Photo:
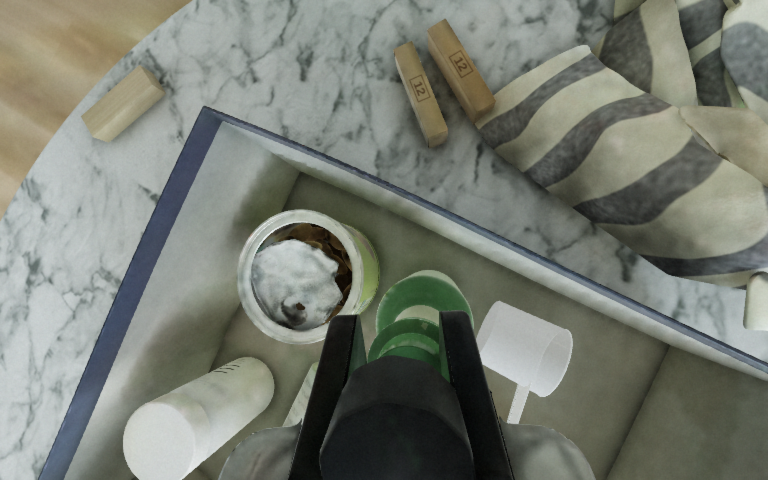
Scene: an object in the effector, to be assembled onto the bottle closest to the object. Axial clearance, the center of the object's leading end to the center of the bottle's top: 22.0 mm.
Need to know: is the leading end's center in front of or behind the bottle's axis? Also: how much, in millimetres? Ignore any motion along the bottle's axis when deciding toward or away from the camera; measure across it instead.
3.3 mm in front
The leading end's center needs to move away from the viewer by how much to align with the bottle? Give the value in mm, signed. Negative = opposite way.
3.3
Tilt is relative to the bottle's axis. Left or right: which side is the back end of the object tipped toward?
Right
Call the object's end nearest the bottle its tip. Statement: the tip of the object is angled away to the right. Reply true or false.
false
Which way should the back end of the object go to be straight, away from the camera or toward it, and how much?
Toward the camera, 8.5 degrees.
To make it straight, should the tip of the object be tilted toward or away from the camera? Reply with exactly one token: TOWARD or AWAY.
AWAY
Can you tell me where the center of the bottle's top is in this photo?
[408, 386]
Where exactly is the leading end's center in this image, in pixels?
[398, 412]
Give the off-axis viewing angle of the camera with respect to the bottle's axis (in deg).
20.8
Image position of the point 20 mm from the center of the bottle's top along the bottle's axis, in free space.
[399, 425]
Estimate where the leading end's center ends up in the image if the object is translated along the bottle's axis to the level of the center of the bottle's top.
[409, 372]
